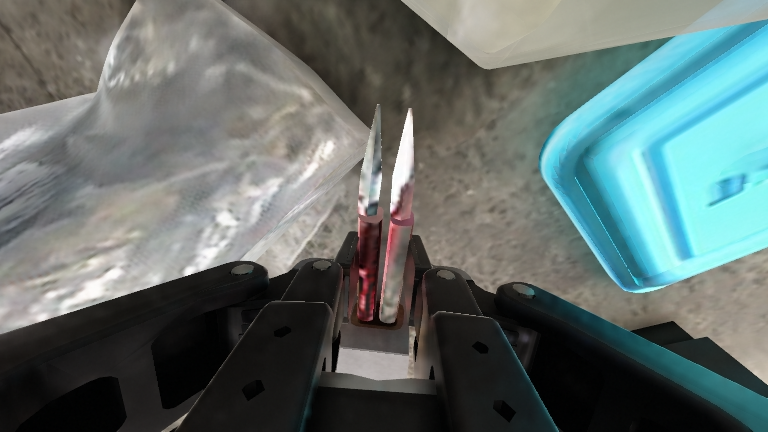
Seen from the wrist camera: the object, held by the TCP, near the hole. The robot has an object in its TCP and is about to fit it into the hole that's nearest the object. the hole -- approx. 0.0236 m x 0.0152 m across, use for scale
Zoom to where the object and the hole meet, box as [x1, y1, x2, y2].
[280, 170, 460, 350]
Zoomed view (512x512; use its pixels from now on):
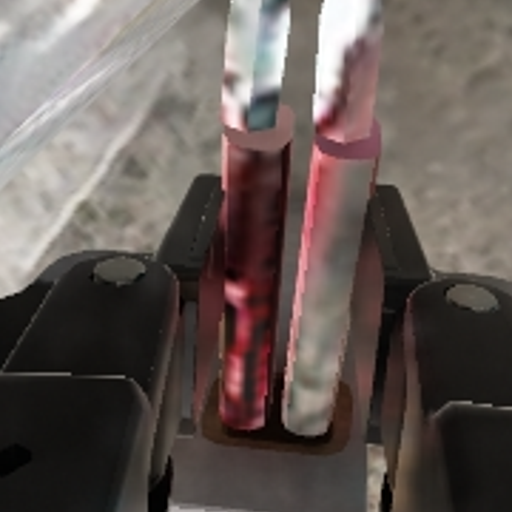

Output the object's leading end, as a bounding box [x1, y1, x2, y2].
[221, 370, 332, 436]

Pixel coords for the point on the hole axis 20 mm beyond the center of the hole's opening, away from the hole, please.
(279, 332)

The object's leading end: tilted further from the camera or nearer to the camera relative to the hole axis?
further

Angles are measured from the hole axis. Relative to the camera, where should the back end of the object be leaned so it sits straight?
Away from the camera

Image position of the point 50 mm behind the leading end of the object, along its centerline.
(297, 200)

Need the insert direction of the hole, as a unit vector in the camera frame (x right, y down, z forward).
[-0.02, 0.89, 0.45]

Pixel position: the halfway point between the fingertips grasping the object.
(293, 236)

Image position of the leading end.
(277, 401)

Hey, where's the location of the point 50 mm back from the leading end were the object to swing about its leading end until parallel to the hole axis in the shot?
(279, 183)

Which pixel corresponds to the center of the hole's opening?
(278, 409)

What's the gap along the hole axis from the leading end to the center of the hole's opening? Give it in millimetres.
2 mm

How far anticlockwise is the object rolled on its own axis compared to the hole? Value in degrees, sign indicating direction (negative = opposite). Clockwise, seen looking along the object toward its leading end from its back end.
4

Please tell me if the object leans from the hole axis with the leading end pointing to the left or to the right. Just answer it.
left

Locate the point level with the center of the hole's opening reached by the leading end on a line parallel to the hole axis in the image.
(277, 408)
